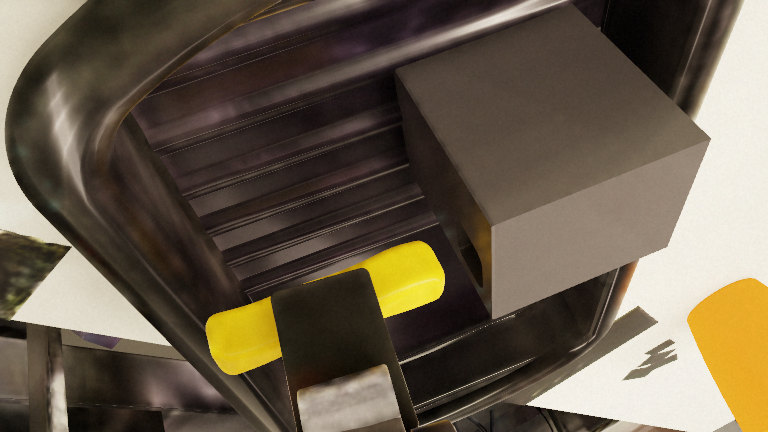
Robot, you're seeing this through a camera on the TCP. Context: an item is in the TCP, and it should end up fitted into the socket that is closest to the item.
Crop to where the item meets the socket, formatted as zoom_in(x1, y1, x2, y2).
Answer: zoom_in(330, 160, 520, 350)
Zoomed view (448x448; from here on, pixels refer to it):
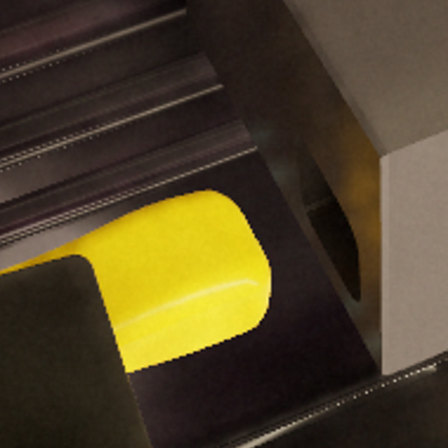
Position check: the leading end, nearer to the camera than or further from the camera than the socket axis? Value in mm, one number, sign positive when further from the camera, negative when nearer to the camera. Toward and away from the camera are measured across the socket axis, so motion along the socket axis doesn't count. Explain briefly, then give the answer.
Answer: Leading end at [256, 249], socket at [328, 220]
Gap along the axis ≈ 8.3 mm
Pushed straight in, it lands at [333, 218]
Its miss has a component of 5.9 px nearer to the camera
Scale that way ≈ 2.12 px/mm
Offset = 5.9 / 2.12 = 2.8 mm
=> -2.8
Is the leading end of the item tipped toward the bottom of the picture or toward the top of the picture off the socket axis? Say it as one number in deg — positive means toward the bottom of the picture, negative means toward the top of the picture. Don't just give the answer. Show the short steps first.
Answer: Leading end at [256, 249]
10 mm back along its center line: [161, 285]
If it were straight, that would be at [161, 288]
The difference has a component of 2.1 px toward the top of the picture
At about 10.42 px/mm, that's 2.1 / 10.42 = 0.2 mm
Its back end leans asin(0.2 / 10) = 1° that way, so its leading end points toward the bottom of the picture
=> 1
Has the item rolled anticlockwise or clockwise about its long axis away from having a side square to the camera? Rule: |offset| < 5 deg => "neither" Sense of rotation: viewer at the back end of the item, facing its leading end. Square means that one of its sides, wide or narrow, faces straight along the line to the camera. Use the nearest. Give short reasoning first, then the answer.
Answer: Across its leading end, its midline runs from [233, 206] to [279, 295]
Square to the camera, that would run from [236, 198] to [276, 301]
So it's rolled about 25° anticlockwise
=> anticlockwise
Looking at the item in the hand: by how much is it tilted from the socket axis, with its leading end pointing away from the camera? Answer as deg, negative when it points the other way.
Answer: 4
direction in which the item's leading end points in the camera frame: [0.93, -0.33, 0.16]
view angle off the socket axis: 78 deg
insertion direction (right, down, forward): [0.93, -0.36, 0.10]
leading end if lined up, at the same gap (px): [252, 251]
